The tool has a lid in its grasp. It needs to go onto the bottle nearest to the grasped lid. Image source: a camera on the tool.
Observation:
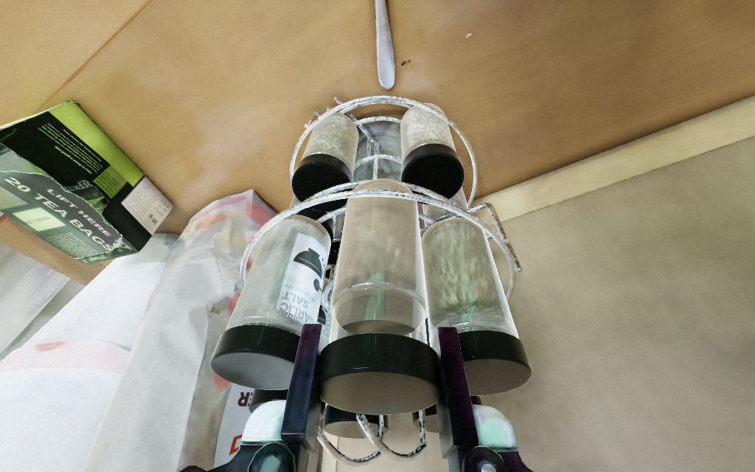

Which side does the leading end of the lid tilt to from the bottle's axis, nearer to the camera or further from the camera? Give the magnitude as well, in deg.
0 degrees
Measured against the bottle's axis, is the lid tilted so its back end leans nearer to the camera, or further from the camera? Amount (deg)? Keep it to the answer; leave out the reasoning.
0 degrees
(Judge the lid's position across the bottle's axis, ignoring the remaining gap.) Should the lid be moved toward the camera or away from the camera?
away from the camera
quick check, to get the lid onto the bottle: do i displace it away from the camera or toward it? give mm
away from the camera, 2.2 mm
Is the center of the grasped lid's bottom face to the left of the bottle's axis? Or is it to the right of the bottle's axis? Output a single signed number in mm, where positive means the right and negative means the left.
+0.6
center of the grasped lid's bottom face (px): [379, 361]
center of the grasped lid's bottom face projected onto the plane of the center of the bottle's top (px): [380, 316]
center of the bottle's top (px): [378, 319]
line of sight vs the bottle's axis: 59 degrees
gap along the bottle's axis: 19.5 mm
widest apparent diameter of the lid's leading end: 120 px
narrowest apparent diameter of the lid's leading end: 51 px
